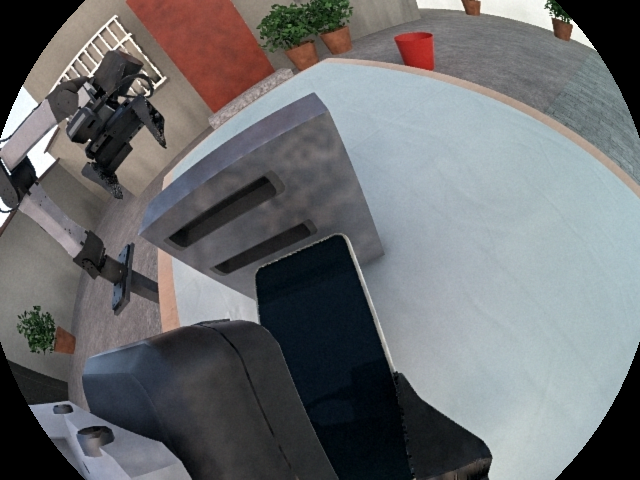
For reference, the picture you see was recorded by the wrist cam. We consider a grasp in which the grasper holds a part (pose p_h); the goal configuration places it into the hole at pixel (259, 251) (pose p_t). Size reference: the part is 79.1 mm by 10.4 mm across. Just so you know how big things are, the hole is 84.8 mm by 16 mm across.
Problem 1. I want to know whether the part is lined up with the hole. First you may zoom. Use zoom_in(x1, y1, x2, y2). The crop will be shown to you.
zoom_in(200, 110, 570, 480)
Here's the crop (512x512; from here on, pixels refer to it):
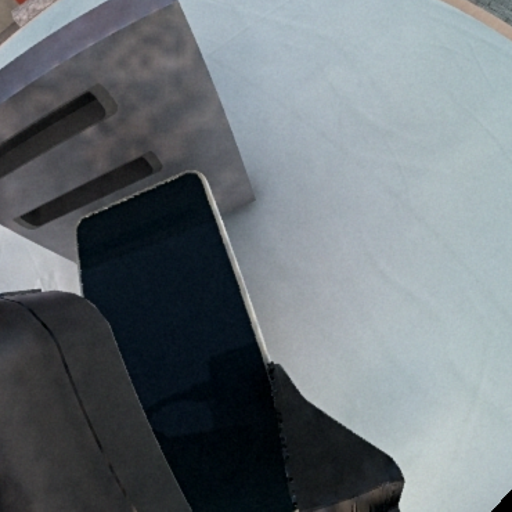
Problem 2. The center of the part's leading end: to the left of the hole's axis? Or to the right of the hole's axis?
right
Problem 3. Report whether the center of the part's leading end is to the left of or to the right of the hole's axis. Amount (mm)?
right, 28.8 mm
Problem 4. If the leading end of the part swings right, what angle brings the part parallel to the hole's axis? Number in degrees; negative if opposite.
0
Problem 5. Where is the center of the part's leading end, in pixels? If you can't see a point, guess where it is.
(135, 197)
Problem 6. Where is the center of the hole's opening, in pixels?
(82, 196)
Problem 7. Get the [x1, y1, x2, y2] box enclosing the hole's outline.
[20, 158, 152, 226]
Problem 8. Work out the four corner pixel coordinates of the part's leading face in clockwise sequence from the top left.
(77, 217), (192, 166), (197, 176), (87, 223)
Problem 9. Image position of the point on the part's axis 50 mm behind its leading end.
(154, 283)
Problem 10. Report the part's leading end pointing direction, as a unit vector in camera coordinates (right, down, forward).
[-0.22, -0.78, 0.59]
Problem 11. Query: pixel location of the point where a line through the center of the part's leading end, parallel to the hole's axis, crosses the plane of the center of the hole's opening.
(133, 186)
